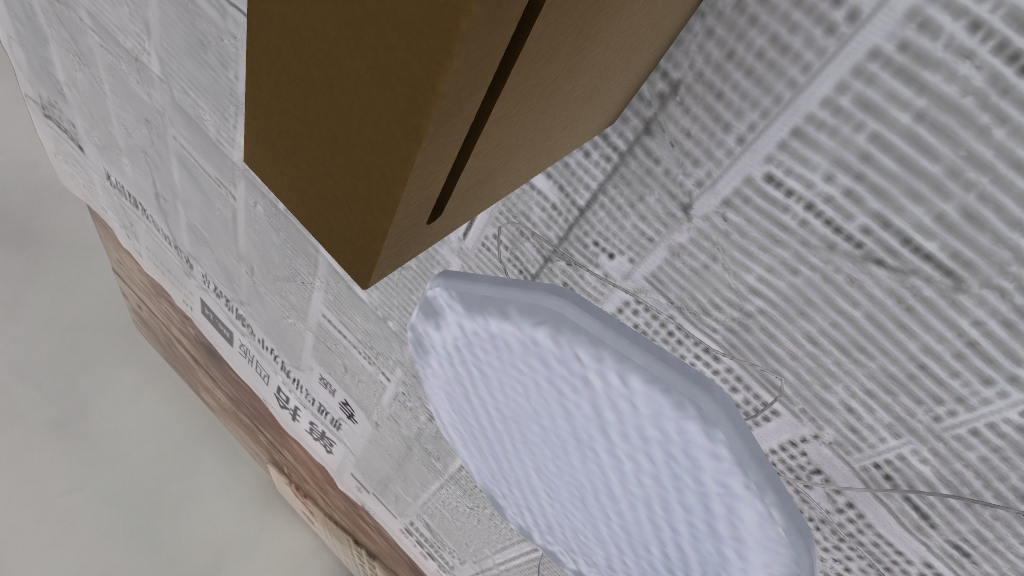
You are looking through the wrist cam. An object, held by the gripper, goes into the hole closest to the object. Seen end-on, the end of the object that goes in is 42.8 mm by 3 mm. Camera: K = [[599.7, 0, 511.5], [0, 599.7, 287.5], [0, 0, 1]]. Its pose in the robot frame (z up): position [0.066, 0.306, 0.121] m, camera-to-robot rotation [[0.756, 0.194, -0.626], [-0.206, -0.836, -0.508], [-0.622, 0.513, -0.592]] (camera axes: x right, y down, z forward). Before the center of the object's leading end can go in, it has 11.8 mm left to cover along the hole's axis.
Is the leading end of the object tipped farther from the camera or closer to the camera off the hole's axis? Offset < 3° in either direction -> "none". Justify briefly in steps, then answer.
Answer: Leading end at [419, 298]
30 mm back along its center line: [595, 489]
If it were straight, that would be at [597, 487]
The difference has a component of 0.7 px farther from the camera
At about 2.4 px/mm, that's 0.7 / 2.4 = 0.3 mm
Its rear end leans asin(0.3 / 30) = 1° that way, so its leading end points closer to the camera
Final answer: none

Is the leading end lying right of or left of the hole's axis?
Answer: left

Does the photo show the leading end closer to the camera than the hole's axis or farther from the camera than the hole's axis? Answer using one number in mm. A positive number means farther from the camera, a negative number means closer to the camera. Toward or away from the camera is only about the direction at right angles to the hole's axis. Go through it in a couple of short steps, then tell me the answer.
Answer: Leading end at [419, 298], hole at [476, 128]
Gap along the axis ≈ 11.8 mm
Pushed straight in, it lands at [354, 228]
Its miss has a component of 13.8 px closer to the camera
Scale that way ≈ 2.77 px/mm
Offset = 13.8 / 2.77 = 5.0 mm
Final answer: -5.0

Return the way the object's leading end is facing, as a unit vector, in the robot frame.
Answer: [-0.72, 0.70, 0.00]

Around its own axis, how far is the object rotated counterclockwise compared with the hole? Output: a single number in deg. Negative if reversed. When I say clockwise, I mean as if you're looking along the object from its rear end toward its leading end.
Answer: 1

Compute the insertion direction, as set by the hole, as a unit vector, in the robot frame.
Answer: [-0.73, 0.69, 0.00]

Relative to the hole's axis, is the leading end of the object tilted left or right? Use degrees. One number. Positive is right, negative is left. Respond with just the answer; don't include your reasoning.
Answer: 1

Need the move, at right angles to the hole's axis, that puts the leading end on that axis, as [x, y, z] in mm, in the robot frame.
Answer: [5.5, 5.8, -18.7]
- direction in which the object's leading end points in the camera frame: [-0.68, -0.72, 0.09]
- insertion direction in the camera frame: [-0.69, -0.72, 0.10]
